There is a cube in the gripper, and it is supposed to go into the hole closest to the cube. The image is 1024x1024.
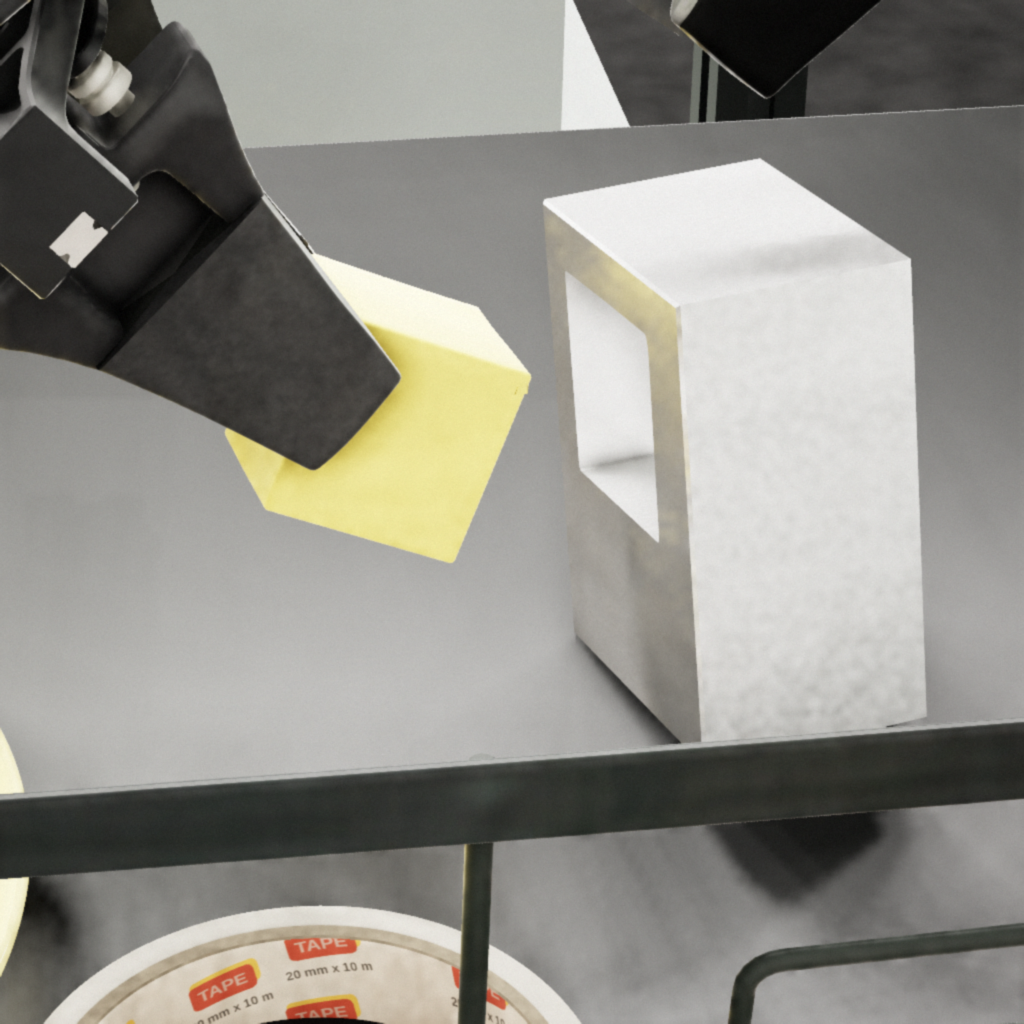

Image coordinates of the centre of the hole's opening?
(611, 404)
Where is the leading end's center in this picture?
(468, 434)
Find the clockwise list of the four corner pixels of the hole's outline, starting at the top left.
(564, 268), (647, 335), (660, 544), (579, 469)
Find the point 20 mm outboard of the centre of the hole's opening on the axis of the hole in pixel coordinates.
(500, 427)
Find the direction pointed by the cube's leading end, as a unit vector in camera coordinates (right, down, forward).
[0.89, 0.27, 0.37]
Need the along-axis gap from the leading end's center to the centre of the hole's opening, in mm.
25.8
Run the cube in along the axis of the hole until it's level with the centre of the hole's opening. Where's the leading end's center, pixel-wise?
(612, 404)
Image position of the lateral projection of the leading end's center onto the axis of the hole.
(468, 434)
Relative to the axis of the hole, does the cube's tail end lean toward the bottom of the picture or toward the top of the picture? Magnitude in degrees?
27° up
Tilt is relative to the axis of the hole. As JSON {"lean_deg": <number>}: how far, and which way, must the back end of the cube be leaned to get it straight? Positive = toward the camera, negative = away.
{"lean_deg": -7}
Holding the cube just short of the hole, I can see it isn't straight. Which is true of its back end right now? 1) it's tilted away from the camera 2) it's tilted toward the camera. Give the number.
2
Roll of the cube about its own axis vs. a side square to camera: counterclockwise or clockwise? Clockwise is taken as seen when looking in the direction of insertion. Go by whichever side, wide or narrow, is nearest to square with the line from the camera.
Clockwise
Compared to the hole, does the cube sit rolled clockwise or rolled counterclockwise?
Clockwise
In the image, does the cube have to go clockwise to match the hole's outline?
No.
